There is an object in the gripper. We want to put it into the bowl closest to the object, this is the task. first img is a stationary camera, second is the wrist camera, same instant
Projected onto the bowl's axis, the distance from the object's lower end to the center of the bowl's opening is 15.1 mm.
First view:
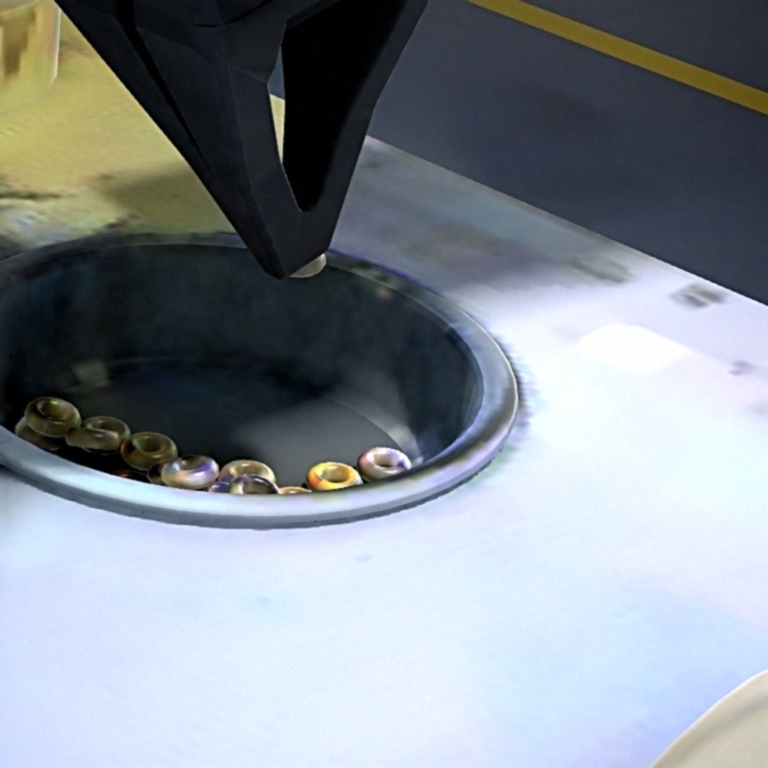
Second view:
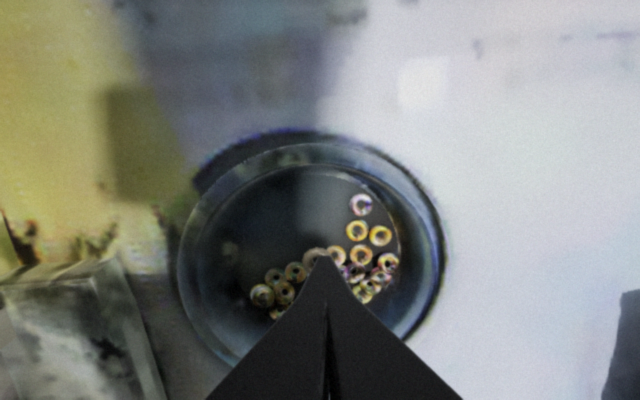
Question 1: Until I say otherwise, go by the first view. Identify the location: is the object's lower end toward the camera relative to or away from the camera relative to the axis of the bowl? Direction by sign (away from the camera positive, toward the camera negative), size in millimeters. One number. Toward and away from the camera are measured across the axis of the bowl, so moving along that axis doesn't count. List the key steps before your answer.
The first view: leading end at [296, 266], bowl at [220, 357]
The second view: leading end at [317, 259], bowl at [315, 282]
Let g be the gap along the axis, d the offset away from the first view's camera, and s the offset to the right in the first view
s ≈ 13.1 mm
In the first view it looks 19.2 mm out along the axis: 0.89 g + 0.46 d - 0.01 s = 19.2
In the second view it looks -8.1 mm out along the axis: 0.51 g - 0.63 d - 0.59 s = -8.1
Solving: g = 15.1 mm, d = 12.8 mm
Answer: 12.8

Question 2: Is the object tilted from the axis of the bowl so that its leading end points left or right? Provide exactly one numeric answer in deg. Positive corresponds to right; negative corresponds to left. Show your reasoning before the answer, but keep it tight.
Leading end at [296, 266]
10 mm back along its center line: [299, 220]
If it were straight, that would be at [301, 220]
The difference has a component of 1.9 px left
At about 5.11 px/mm, that's 1.9 / 5.11 = 0.4 mm
Its tail end leans asin(0.4 / 10) = 2° that way, so its leading end points right
Answer: 2

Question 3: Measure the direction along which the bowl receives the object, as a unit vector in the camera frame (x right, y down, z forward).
[-0.11, 0.88, 0.46]

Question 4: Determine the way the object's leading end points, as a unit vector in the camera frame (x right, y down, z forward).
[-0.08, 0.87, 0.48]

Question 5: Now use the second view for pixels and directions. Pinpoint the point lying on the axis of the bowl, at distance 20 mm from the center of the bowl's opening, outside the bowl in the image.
[316, 310]

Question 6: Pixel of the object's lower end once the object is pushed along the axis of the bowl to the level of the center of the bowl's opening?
[316, 243]

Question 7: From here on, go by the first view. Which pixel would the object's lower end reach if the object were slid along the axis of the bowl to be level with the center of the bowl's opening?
[289, 334]
